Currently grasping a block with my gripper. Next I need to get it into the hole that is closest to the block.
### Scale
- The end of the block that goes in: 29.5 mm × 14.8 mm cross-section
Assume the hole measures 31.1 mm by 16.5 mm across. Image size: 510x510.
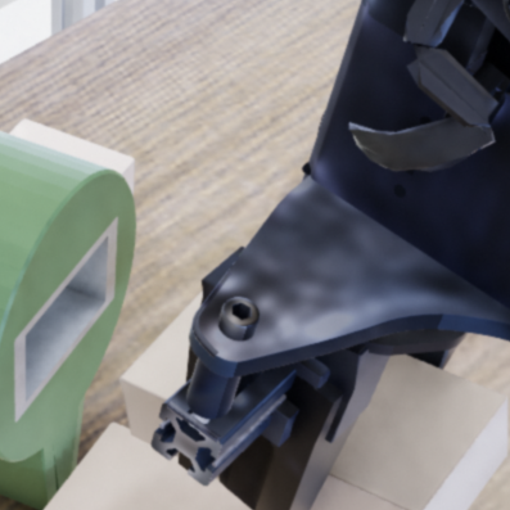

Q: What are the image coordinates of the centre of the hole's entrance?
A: (67, 317)

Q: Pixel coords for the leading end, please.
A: (173, 354)

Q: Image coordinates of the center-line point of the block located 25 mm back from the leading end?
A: (288, 405)

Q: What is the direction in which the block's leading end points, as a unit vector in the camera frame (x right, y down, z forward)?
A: [-0.83, -0.33, 0.46]

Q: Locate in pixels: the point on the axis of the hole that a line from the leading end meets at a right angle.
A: (171, 356)

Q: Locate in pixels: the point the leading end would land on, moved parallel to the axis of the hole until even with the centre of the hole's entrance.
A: (68, 315)

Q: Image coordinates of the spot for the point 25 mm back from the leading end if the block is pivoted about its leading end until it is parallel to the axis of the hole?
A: (300, 401)

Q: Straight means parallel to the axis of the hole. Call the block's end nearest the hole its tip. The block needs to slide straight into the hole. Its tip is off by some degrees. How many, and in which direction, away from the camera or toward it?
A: 12 degrees, away from the camera.

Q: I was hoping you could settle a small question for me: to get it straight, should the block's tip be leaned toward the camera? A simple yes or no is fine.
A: Yes

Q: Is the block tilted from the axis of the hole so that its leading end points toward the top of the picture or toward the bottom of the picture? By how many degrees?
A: 3° up

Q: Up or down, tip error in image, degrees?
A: Up 3°

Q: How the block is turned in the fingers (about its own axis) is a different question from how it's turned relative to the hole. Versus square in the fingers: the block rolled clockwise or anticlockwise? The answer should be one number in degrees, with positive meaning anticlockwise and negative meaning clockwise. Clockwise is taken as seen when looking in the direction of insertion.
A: 8

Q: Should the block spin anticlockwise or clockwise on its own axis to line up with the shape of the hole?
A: Clockwise

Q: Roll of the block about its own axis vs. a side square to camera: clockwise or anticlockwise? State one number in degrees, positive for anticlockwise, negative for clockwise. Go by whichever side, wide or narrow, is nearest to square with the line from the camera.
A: -36
